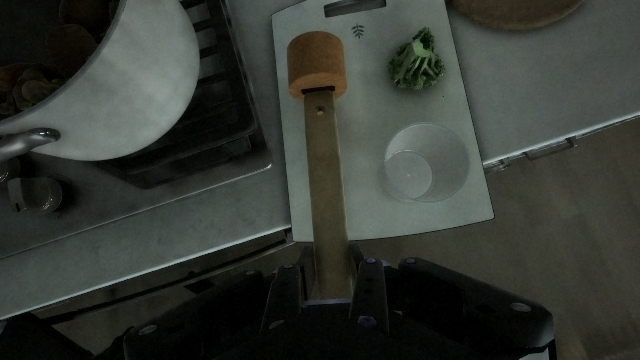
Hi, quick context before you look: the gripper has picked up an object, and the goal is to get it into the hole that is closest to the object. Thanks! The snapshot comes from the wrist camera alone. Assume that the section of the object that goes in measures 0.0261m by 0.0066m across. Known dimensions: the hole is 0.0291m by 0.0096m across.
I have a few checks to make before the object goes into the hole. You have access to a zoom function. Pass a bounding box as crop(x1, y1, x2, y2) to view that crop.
crop(250, 50, 400, 200)
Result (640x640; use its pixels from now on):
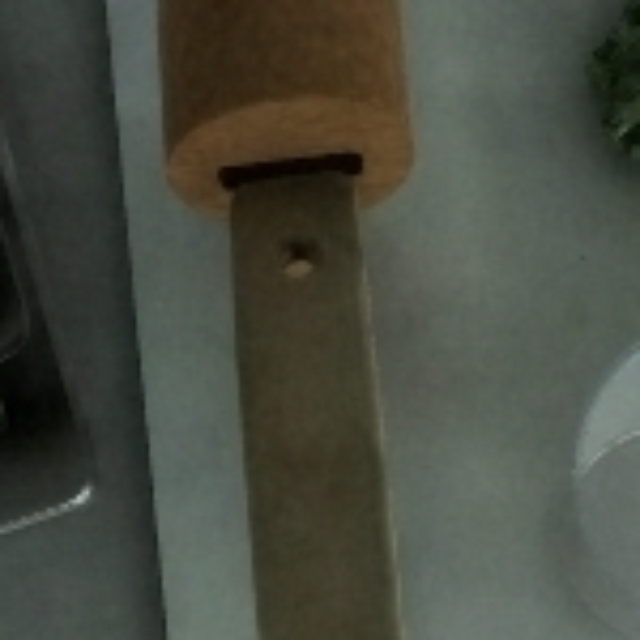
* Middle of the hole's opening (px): [290, 171]
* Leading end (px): [291, 181]
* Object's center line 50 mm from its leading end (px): [309, 406]
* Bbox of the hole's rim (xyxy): [214, 150, 364, 191]
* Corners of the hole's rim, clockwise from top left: [214, 167], [362, 150], [364, 175], [222, 191]
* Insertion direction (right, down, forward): [-0.07, -0.98, 0.17]
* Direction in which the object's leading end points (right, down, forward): [-0.07, -0.95, 0.32]
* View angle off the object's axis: 53°
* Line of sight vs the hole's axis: 61°
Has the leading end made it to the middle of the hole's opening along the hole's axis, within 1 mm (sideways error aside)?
Yes
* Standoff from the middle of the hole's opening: 0.7 mm
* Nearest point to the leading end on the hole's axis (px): [291, 174]
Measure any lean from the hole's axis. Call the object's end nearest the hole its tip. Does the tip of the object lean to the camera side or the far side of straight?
It leans to the far side, by 9°.
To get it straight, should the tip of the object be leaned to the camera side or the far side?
Lean it 9° to the camera side.
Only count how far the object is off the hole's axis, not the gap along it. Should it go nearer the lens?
Yes
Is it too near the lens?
No
